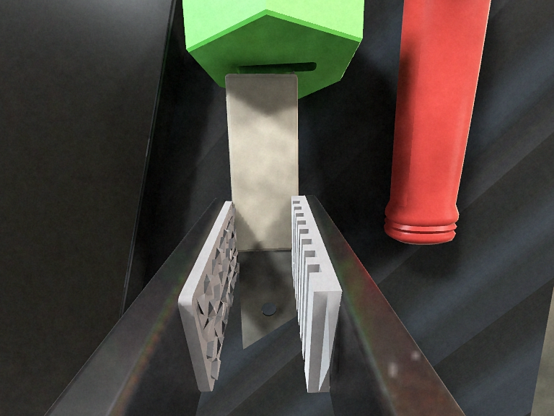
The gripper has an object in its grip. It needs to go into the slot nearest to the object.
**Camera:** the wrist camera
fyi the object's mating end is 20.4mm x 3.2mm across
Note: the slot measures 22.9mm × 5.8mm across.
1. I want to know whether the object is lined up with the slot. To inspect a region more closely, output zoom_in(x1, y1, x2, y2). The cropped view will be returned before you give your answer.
zoom_in(140, 10, 460, 330)
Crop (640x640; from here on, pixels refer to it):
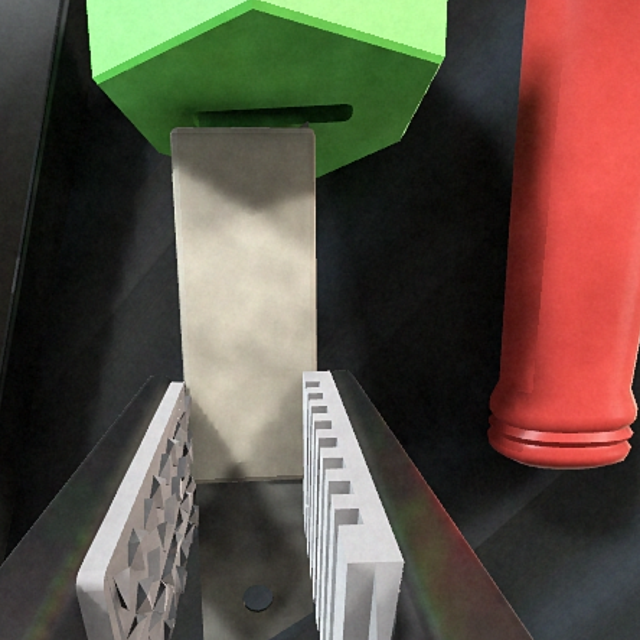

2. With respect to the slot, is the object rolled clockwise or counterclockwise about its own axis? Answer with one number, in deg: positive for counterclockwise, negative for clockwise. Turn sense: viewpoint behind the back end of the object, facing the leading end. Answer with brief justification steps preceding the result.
Across its leading end, its midline runs from (176, 117) to (313, 121)
Matched to the slot, that would run from (178, 121) to (313, 117)
So it's rolled about 8° clockwise
=> -8

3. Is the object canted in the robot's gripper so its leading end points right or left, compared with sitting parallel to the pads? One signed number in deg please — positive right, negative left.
1

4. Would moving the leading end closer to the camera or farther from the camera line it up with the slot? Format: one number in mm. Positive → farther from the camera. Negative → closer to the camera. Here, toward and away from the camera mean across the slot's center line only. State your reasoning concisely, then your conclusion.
Leading end at (245, 119), slot at (271, 117)
Gap along the axis ≈ 1.6 mm
Pushed straight in, it lands at (245, 107)
Its miss has a component of 10.3 px closer to the camera
Scale that way ≈ 3.18 px/mm
Offset = 10.3 / 3.18 = 3.2 mm
=> 3.2

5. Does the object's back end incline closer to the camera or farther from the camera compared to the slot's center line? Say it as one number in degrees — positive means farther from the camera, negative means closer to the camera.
0

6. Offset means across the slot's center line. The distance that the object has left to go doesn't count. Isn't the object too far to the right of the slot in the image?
No

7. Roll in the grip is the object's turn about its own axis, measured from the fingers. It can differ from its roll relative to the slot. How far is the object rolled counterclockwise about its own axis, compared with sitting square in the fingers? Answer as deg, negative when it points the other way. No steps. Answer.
-3
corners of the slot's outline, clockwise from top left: (187, 112), (354, 103), (350, 121), (197, 129)
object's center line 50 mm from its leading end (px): (248, 472)
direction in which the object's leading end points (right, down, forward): [0.00, -0.99, -0.17]
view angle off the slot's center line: 68°
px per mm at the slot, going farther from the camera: 3.0
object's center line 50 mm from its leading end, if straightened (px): (255, 471)
